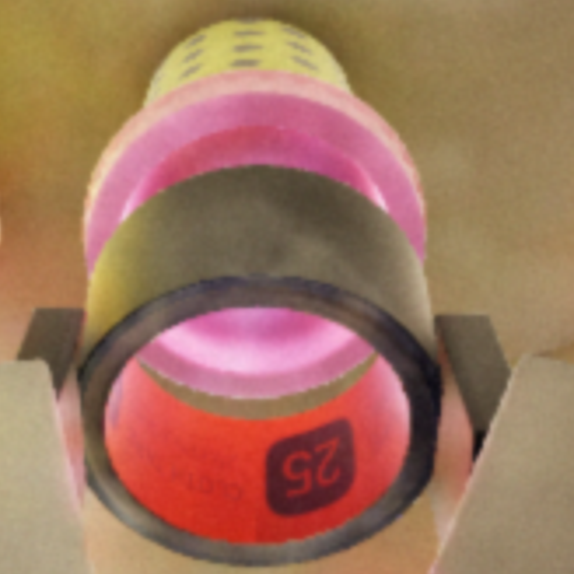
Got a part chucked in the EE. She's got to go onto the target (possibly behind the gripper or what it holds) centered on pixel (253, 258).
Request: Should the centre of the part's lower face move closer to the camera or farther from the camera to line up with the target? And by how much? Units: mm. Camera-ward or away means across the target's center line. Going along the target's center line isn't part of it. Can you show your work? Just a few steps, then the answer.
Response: Leading end at [255, 312], target at [253, 258]
Gap along the axis ≈ 17.7 mm
Pushed straight on, it lands at [253, 254]
Its miss has a component of 4.8 px closer to the camera
Scale that way ≈ 6.12 px/mm
Offset = 4.8 / 6.12 = 0.8 mm
Answer: 0.8 mm farther
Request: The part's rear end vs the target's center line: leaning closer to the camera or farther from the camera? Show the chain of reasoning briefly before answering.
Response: Leading end at [255, 312]
20 mm back along its center line: [255, 403]
If it were straight, that would be at [258, 391]
The difference has a component of 12.6 px farther from the camera
At about 6.78 px/mm, that's 12.6 / 6.78 = 1.9 mm
Its rear end leans asin(1.9 / 20) = 5° that way, so its leading end points closer to the camera
Answer: Farther
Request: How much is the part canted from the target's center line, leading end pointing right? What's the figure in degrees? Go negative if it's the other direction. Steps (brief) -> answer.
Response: Leading end at [255, 312]
20 mm back along its center line: [255, 403]
If it were straight, that would be at [258, 391]
The difference has a component of 3.6 px left
At about 8.07 px/mm, that's 3.6 / 8.07 = 0.4 mm
Its rear end leans asin(0.4 / 20) = 1° that way, so its leading end points right
Answer: 1
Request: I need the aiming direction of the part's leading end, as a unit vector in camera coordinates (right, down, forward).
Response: [0.07, -0.62, 0.78]
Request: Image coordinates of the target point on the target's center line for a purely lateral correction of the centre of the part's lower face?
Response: [256, 317]
